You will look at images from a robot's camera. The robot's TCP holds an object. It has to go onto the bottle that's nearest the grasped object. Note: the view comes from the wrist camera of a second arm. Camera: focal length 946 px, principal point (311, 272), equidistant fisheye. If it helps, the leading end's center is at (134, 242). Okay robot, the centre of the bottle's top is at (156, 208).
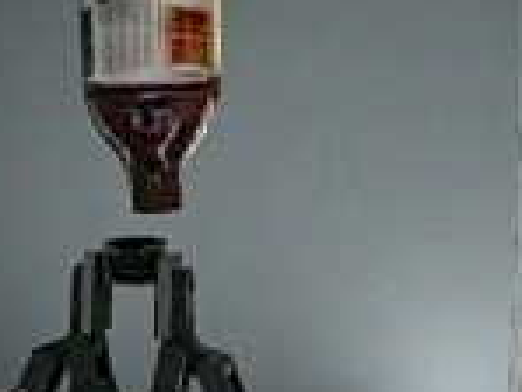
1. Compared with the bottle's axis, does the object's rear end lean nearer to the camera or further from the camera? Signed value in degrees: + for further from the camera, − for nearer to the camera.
-1
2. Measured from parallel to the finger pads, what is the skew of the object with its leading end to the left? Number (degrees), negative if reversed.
+1
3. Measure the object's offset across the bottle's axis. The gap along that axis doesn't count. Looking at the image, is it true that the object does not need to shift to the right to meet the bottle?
No
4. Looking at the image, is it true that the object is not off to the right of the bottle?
Yes
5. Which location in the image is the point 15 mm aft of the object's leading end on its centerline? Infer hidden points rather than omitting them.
(135, 274)
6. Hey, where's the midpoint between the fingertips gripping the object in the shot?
(133, 267)
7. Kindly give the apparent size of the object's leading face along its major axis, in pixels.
65 px
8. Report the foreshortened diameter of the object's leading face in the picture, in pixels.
14 px
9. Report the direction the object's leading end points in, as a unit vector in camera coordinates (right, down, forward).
[0.00, -0.97, -0.25]
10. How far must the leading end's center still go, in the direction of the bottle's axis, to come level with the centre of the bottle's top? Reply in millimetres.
14 mm
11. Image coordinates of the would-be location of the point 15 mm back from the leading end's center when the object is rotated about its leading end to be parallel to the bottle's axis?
(136, 273)
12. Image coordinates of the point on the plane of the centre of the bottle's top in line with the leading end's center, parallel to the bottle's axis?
(132, 211)
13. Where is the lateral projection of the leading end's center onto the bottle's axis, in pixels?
(158, 239)
